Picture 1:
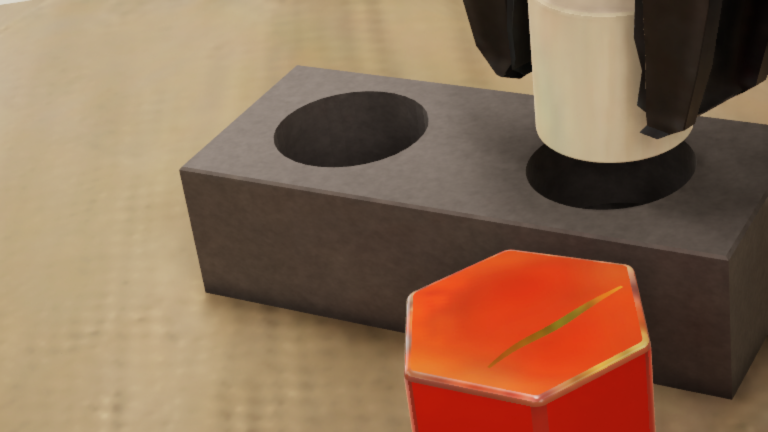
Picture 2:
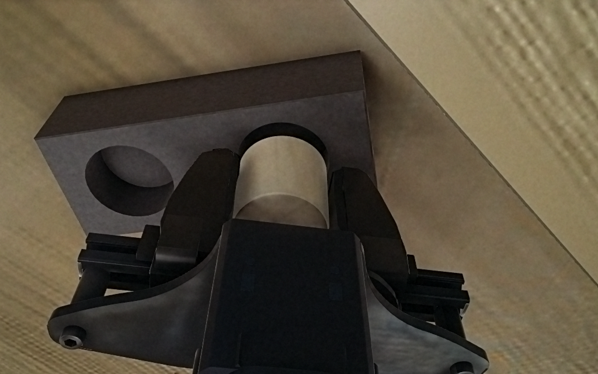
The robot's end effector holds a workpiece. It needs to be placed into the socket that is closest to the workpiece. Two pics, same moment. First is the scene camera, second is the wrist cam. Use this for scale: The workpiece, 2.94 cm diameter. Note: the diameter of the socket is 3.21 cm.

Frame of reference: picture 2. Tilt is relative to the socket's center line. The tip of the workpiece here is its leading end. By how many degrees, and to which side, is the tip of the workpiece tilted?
2° to the left

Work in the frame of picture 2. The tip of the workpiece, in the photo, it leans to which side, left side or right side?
left

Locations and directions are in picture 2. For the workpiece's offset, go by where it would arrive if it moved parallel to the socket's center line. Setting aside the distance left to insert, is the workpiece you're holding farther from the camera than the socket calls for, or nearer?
Nearer

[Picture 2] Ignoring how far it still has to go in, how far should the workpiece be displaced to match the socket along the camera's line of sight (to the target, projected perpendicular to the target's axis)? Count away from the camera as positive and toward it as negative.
+2 mm
